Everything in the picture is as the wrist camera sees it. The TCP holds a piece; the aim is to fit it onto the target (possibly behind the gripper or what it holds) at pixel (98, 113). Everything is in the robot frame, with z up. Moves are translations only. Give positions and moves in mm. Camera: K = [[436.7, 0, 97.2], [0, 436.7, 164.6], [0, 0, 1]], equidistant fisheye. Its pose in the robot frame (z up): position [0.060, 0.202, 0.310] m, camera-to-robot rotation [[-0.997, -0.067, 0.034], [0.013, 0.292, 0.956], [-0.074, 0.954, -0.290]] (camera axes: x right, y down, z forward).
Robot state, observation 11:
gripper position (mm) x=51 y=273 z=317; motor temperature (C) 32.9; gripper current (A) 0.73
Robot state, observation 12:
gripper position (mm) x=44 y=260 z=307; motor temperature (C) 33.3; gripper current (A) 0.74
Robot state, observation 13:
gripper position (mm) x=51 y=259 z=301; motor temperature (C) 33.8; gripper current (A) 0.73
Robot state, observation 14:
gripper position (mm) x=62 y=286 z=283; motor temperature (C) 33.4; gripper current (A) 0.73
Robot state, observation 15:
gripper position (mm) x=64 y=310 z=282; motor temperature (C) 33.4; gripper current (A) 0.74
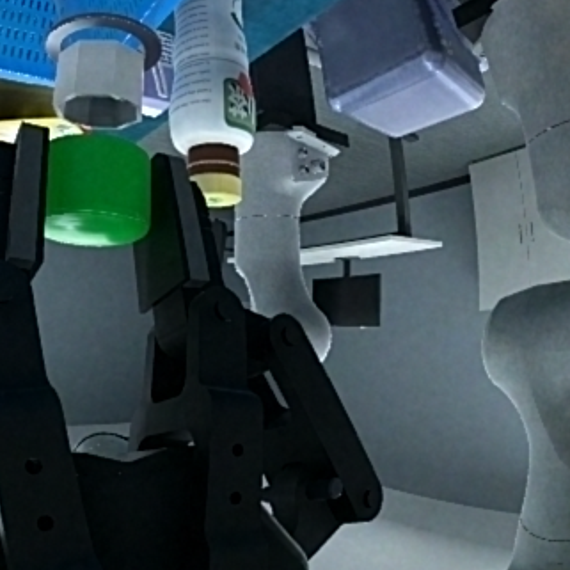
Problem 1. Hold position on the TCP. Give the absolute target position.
x=64 y=310 z=282

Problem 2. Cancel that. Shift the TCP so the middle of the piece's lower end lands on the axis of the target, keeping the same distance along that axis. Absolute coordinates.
x=63 y=308 z=282
